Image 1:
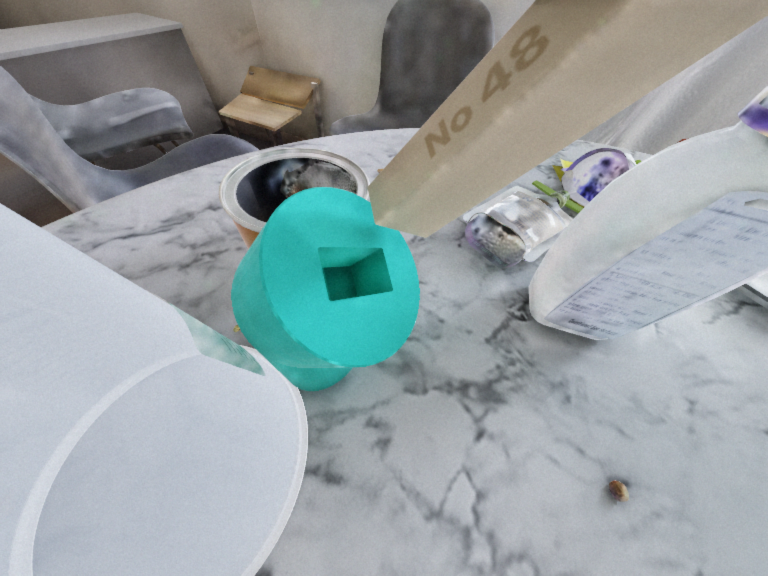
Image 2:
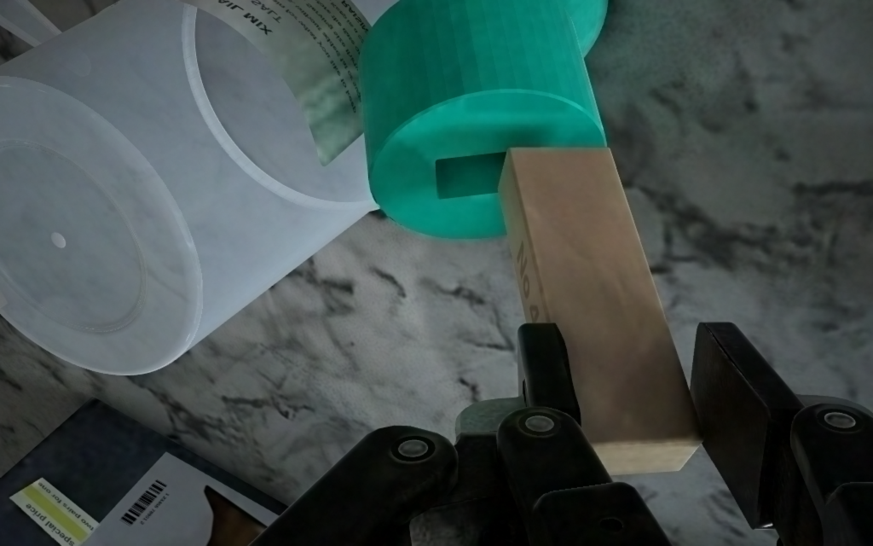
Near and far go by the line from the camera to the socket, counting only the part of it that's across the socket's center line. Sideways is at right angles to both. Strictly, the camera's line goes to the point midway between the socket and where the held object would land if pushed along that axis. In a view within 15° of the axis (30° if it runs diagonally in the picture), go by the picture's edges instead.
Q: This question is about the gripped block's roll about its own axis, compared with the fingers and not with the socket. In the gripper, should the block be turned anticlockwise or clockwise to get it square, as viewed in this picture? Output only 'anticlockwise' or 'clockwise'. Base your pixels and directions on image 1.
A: anticlockwise
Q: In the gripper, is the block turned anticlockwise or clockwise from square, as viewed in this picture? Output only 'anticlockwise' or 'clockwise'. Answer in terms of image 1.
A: clockwise
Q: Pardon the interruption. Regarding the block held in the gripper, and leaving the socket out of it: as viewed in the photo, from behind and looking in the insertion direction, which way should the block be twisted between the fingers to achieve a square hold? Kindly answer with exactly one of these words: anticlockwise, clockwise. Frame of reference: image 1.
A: anticlockwise
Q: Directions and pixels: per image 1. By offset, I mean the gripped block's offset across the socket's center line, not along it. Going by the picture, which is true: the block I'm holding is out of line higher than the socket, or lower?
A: higher
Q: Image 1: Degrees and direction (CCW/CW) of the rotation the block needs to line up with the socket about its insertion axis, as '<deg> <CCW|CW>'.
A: 9 CCW
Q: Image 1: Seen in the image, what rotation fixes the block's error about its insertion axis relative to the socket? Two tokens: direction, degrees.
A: anticlockwise 9
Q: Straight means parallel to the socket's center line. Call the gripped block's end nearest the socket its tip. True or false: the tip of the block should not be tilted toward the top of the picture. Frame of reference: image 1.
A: False
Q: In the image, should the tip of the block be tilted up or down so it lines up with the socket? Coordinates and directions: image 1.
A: up
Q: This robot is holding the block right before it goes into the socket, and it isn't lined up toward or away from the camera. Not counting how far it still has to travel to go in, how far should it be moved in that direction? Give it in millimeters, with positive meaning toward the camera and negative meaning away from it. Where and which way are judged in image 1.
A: +18.7 mm
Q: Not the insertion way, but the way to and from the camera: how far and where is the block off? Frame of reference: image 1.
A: 18.7 mm too far from the camera
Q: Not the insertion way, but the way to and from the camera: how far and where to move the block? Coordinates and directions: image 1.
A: 18.7 mm closer to the camera
